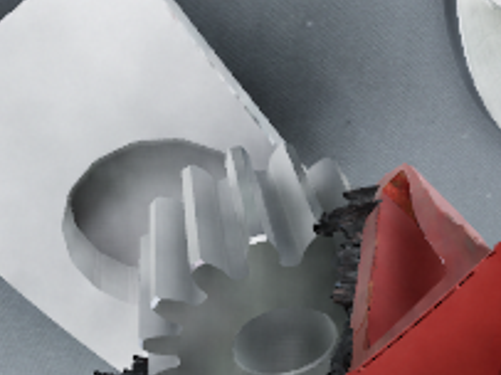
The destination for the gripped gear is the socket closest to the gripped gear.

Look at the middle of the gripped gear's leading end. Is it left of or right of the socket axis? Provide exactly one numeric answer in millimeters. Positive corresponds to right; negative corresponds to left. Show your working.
Leading end at [258, 243], socket at [164, 231]
Gap along the axis ≈ 19.1 mm
Pushed straight in, it lands at [239, 193]
Its miss has a component of 81.5 px right
Scale that way ≈ 4.73 px/mm
Offset = 81.5 / 4.73 = 17.2 mm
=> +17.2

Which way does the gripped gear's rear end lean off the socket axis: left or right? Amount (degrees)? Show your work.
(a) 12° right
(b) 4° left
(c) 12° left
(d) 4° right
Leading end at [258, 243]
20 mm back along its center line: [278, 320]
If it were straight, that would be at [286, 314]
The difference has a component of 8.6 px left
At about 6.5 px/mm, that's 8.6 / 6.5 = 1.3 mm
Its rear end leans asin(1.3 / 20) = 4° that way, so its leading end points right
=> b

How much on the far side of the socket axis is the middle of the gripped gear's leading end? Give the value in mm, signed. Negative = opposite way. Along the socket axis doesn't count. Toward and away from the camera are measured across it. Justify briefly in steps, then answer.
Leading end at [258, 243], socket at [164, 231]
Gap along the axis ≈ 19.1 mm
Pushed straight in, it lands at [239, 193]
Its miss has a component of 20.1 px toward the camera
Scale that way ≈ 3.99 px/mm
Offset = 20.1 / 3.99 = 5.0 mm
=> -5.0
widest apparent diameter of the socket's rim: 202 px
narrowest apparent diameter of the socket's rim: 169 px
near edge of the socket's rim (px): [139, 140]
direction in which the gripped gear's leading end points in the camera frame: [-0.17, -0.33, 0.93]
